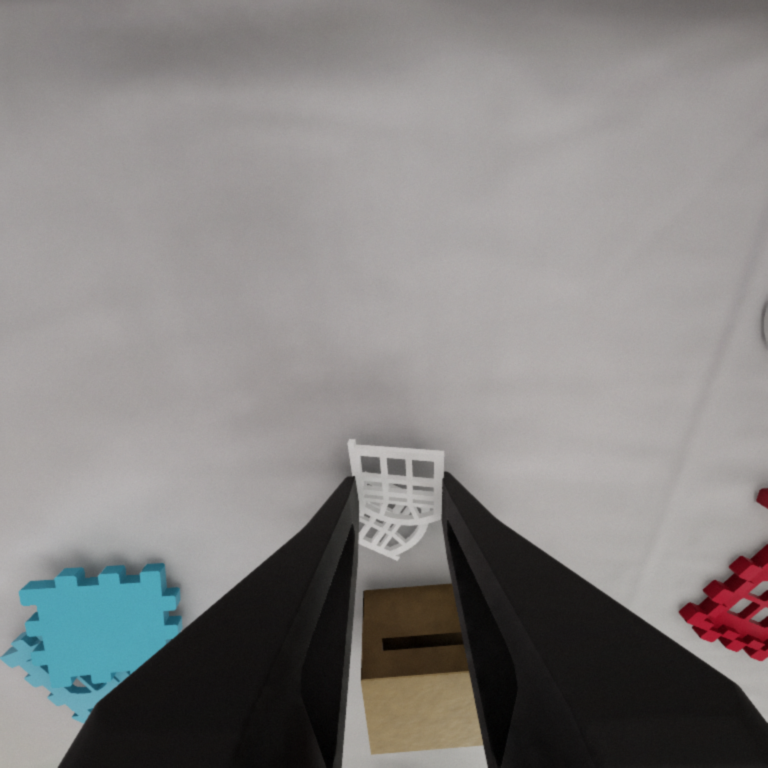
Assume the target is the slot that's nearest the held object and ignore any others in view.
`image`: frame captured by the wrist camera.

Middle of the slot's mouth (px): (426, 641)
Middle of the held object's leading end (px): (399, 522)
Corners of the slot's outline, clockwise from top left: (382, 638), (468, 631), (472, 643), (382, 650)
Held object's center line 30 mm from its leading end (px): (395, 456)
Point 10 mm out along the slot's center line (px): (425, 621)
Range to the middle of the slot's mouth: 14.7 cm
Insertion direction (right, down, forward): [0.07, 0.94, 0.34]
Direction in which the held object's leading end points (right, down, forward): [0.07, 0.88, 0.47]
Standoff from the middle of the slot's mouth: 40 mm
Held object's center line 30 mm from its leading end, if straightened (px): (395, 447)
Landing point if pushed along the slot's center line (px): (404, 604)

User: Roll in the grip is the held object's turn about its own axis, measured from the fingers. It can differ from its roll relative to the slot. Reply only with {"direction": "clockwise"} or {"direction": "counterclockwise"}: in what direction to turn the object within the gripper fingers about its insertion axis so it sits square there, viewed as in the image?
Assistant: {"direction": "counterclockwise"}

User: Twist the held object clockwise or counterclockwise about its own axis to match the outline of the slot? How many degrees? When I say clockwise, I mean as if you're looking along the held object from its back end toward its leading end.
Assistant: Counterclockwise, 13 deg

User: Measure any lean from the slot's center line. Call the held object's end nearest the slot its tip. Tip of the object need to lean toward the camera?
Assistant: Yes

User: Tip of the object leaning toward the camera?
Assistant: No

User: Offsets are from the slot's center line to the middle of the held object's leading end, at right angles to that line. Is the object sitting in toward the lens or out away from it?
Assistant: out

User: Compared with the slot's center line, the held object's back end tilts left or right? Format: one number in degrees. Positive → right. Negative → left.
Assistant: 0

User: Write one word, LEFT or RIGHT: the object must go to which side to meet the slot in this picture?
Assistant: RIGHT

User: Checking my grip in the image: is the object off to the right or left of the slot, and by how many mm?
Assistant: Left, 7 mm
